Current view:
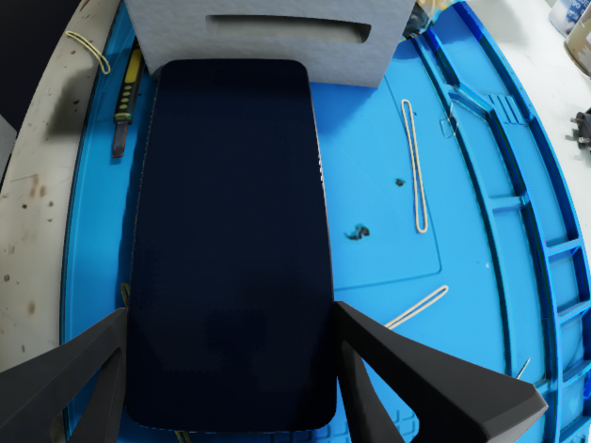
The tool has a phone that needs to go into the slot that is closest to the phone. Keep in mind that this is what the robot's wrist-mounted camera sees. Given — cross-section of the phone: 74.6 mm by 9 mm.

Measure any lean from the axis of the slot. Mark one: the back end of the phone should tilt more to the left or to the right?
left
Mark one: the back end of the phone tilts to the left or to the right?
right
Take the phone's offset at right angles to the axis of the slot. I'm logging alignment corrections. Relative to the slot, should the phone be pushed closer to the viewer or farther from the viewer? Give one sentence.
It should be pushed closer to the viewer.
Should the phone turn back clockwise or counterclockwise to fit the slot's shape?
counterclockwise
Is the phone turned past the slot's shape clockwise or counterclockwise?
clockwise
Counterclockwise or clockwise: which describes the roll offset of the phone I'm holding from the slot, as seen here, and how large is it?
Clockwise, 2°.
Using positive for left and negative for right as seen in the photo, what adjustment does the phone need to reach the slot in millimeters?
-27.1 mm
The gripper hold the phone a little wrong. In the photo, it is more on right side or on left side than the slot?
Left side
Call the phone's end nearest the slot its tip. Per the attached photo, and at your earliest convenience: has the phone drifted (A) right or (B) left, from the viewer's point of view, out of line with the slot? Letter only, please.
B
